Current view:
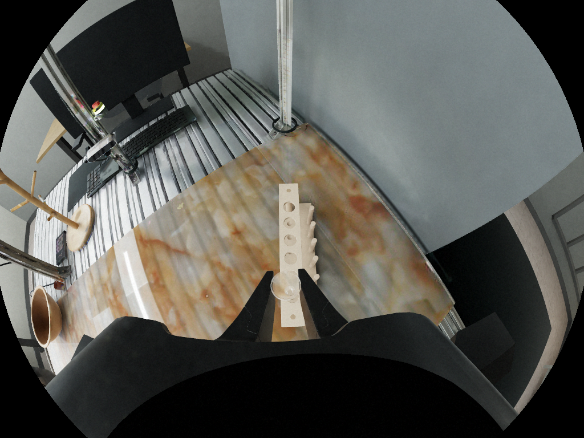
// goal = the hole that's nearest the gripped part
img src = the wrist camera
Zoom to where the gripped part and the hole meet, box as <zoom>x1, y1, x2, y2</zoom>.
<zoom>220, 240, 320, 340</zoom>
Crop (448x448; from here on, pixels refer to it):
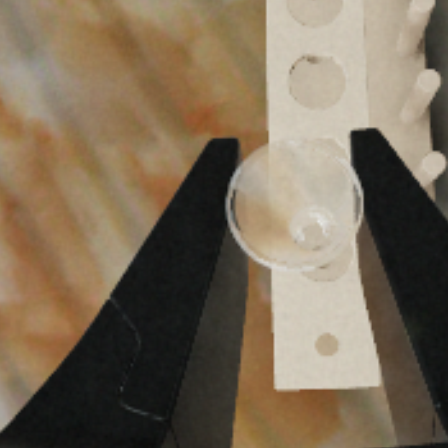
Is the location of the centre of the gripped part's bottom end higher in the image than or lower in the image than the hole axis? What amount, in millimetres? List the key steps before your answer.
Leading end at [313, 229], hole at [323, 251]
Gap along the axis ≈ 20.3 mm
Pushed straight in, it lands at [313, 232]
Its miss has a component of 19.5 px toward the top of the picture
Scale that way ≈ 3.02 px/mm
Offset = 19.5 / 3.02 = 6.5 mm
Answer: higher, 6.5 mm
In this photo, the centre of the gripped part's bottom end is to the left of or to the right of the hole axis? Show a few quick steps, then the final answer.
Leading end at [313, 229], hole at [323, 251]
Gap along the axis ≈ 20.3 mm
Pushed straight in, it lands at [313, 232]
Its miss has a component of 9.8 px left
Scale that way ≈ 3.09 px/mm
Offset = 9.8 / 3.09 = 3.2 mm
Answer: left
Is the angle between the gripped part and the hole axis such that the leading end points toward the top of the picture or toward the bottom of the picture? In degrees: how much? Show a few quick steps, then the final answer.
Leading end at [313, 229]
50 mm back along its center line: [311, 225]
If it were straight, that would be at [313, 218]
The difference has a component of 7.0 px toward the bottom of the picture
At about 3.91 px/mm, that's 7.0 / 3.91 = 1.8 mm
Its back end leans asin(1.8 / 50) = 2° that way, so its leading end points toward the top of the picture
Answer: up, 2 degrees
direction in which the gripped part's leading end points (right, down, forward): [0.00, 0.36, 0.93]
